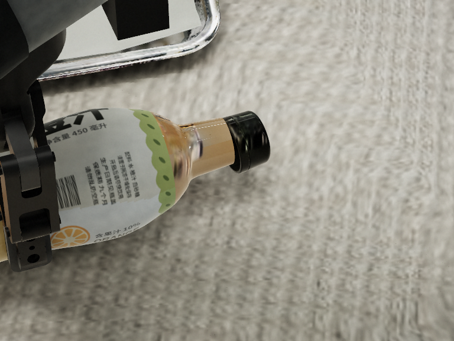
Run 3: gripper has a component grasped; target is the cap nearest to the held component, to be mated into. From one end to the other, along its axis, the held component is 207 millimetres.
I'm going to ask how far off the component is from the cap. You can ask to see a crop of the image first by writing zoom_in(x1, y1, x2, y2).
zoom_in(60, 10, 330, 280)
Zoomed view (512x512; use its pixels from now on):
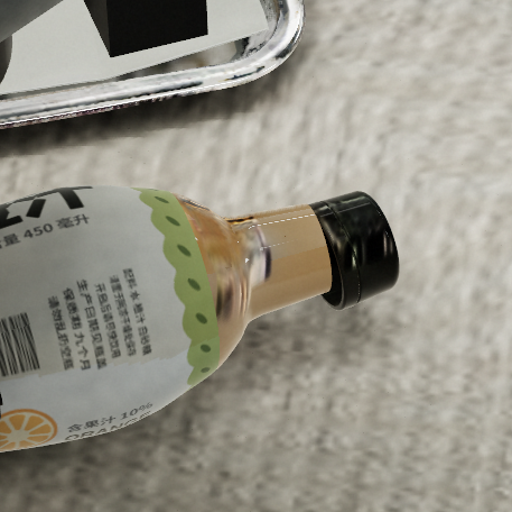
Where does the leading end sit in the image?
[316, 247]
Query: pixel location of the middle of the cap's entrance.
[320, 259]
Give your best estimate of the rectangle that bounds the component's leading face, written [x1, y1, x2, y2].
[300, 203, 332, 291]
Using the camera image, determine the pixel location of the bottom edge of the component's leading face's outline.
[328, 292]
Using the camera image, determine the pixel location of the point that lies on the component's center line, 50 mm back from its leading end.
[149, 292]
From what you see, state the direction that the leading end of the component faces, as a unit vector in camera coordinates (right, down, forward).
[0.94, -0.26, 0.24]
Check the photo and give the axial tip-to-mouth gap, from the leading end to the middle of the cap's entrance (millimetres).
2.0 mm
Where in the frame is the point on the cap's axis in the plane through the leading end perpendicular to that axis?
[314, 261]
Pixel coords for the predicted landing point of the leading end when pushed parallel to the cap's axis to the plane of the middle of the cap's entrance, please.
[322, 245]
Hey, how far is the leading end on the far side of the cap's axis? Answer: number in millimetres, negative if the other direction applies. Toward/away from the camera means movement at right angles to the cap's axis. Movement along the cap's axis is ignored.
-6.2
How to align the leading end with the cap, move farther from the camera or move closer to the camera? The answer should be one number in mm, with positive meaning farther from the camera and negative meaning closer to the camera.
6.2
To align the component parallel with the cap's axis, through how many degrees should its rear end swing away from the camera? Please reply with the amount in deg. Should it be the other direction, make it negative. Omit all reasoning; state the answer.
-3
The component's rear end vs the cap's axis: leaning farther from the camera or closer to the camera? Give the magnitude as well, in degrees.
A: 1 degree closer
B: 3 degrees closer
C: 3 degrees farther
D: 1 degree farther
C
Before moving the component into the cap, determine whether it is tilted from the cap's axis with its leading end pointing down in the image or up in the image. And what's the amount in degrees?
down, 4 degrees
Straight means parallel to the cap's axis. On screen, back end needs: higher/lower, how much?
Lower, 4°
